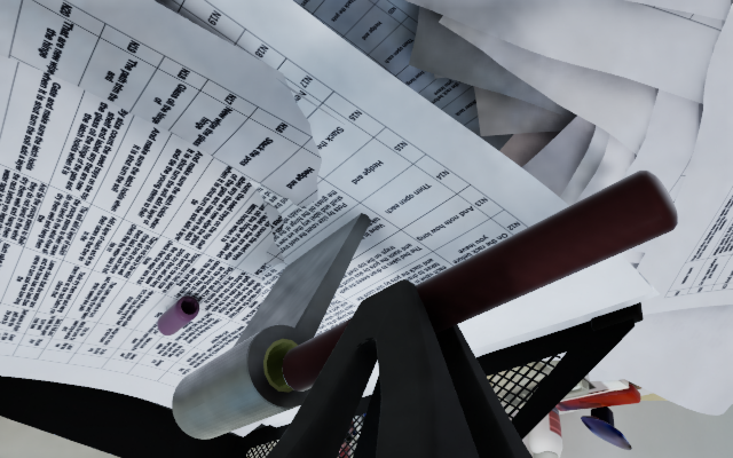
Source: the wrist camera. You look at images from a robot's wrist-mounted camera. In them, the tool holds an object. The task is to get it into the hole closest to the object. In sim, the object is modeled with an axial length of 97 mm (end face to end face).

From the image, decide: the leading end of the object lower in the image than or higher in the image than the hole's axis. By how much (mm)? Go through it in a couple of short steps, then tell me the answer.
Leading end at [295, 371], hole at [285, 364]
Gap along the axis ≈ 3.9 mm
Pushed straight in, it lands at [287, 374]
Its miss has a component of 9.6 px down in the image
Scale that way ≈ 3.8 px/mm
Offset = 9.6 / 3.8 = 2.5 mm
Answer: Lower, 2.5 mm
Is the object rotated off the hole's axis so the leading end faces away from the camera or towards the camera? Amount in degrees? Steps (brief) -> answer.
If it were straight, the object would be seen about 33° from end-on
It's seen about 43° from end-on
Its tail end leans 43 - 33 = 10° away from the camera, so its leading end points towards the camera
Answer: Towards, 10°
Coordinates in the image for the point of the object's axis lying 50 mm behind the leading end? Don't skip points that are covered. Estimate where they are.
[443, 300]
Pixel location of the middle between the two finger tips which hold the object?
[405, 303]
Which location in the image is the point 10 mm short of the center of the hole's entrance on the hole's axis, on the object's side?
[305, 355]
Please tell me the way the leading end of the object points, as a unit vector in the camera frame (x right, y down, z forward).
[-0.70, 0.44, 0.56]
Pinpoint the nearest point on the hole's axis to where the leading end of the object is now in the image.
[292, 361]
